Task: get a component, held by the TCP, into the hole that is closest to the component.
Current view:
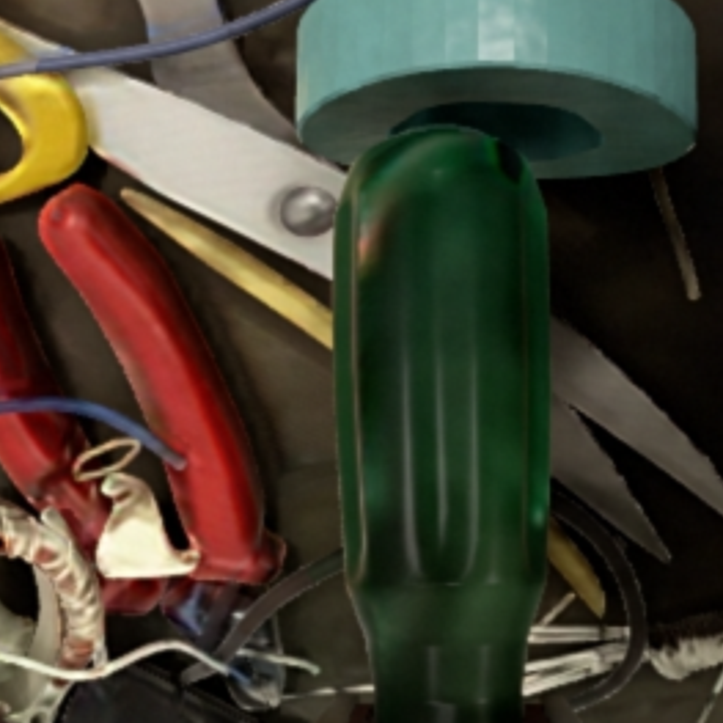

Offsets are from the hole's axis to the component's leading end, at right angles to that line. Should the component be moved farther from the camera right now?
Yes
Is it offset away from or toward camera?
Toward
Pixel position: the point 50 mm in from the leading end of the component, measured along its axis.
(444, 476)
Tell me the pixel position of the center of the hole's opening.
(496, 135)
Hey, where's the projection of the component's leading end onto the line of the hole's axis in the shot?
(496, 164)
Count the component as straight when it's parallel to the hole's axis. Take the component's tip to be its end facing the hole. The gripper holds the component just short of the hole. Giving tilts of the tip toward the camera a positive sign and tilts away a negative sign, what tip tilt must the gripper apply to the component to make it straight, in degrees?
+17°
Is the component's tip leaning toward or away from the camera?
It's leaning away from the camera.
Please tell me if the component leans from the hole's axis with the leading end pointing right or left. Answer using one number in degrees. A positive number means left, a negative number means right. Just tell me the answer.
1
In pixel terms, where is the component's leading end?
(440, 147)
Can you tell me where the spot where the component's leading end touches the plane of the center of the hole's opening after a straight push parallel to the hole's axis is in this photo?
(440, 115)
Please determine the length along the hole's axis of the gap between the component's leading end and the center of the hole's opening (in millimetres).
5 mm
